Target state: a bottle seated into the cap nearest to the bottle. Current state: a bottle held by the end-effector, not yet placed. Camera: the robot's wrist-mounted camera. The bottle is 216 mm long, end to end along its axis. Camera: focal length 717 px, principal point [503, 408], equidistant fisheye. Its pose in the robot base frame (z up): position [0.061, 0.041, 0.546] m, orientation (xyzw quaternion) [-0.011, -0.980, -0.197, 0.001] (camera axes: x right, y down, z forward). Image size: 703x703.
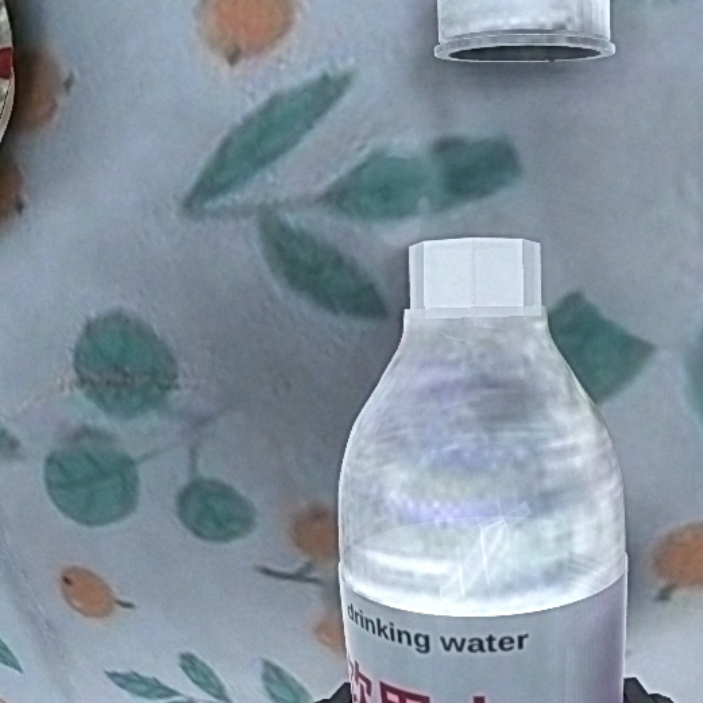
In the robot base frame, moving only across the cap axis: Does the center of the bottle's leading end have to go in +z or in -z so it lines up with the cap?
+z

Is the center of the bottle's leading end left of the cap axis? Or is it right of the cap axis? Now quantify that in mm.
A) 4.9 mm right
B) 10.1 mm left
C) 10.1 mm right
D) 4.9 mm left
B

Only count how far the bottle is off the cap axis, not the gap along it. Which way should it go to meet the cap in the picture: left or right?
Right

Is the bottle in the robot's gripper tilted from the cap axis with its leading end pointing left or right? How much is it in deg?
0.1 deg left

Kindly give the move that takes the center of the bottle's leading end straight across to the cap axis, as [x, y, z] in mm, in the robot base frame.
[-10.1, -0.1, 8.9]

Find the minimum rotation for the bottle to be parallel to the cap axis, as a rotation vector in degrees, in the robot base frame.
[-14, 0, 0]

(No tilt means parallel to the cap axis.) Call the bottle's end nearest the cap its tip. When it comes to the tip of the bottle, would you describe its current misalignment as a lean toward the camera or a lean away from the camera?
Away

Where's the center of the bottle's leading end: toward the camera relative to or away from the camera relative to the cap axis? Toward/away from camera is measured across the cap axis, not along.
Away
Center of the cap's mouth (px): [524, 53]
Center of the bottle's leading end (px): [474, 244]
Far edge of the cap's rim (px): [522, 61]
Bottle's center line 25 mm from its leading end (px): [477, 371]
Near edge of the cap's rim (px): [527, 44]
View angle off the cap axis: 83.8 deg
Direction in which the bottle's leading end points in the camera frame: [-0.02, -0.99, -0.14]
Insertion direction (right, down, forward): [-0.02, -0.93, -0.38]
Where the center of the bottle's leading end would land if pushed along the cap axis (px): [469, 59]
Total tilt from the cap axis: 14.3 deg
